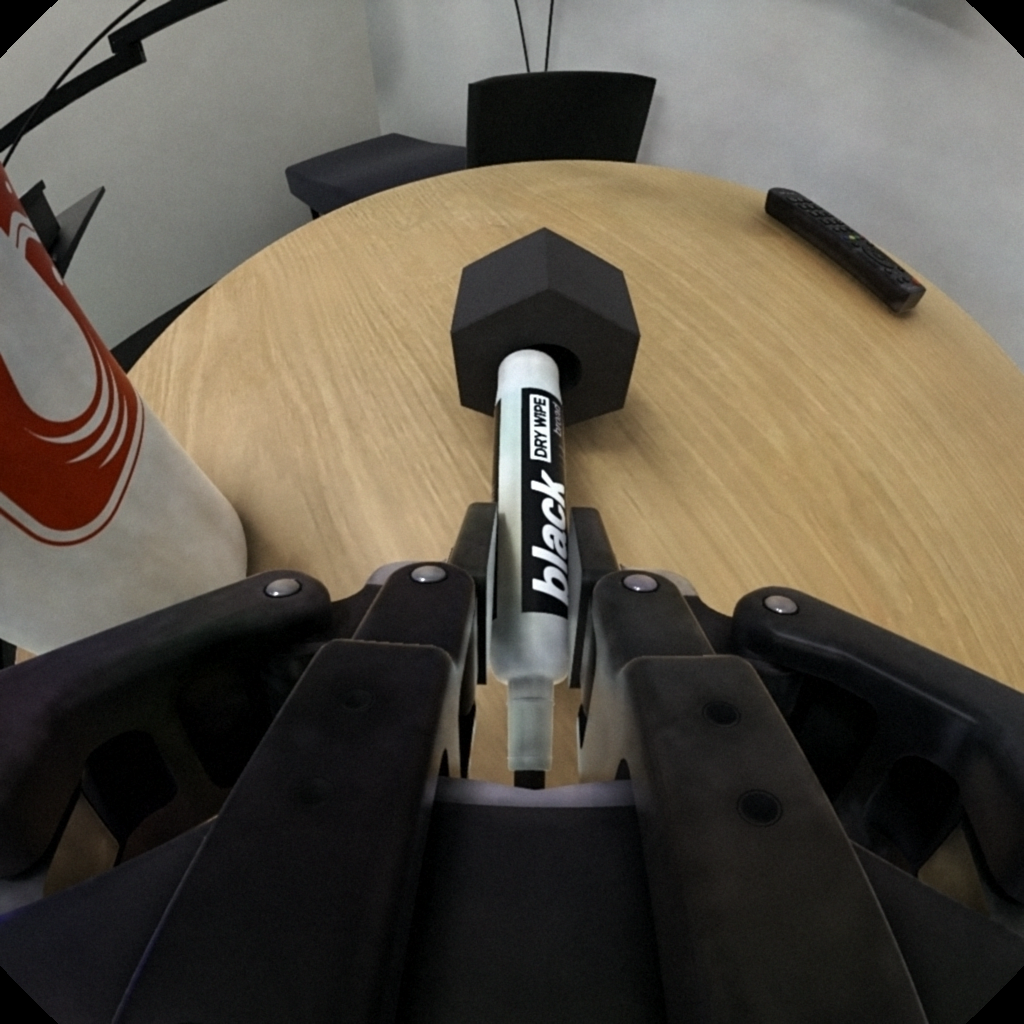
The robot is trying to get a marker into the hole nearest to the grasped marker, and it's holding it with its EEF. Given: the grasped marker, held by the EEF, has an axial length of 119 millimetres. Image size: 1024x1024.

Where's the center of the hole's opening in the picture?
(544, 372)
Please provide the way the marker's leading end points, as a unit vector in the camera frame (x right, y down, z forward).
[0.02, -0.82, 0.57]
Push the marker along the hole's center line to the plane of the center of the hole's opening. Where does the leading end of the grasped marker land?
(528, 368)
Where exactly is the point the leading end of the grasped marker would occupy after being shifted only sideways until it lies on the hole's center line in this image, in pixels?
(544, 376)
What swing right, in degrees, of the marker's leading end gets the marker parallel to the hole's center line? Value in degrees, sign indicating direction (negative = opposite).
1
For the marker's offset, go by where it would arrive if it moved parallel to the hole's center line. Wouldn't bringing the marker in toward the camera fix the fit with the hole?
No
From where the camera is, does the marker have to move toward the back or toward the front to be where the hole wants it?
back
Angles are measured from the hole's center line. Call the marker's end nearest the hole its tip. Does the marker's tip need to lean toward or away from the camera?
It needs to lean toward the camera.
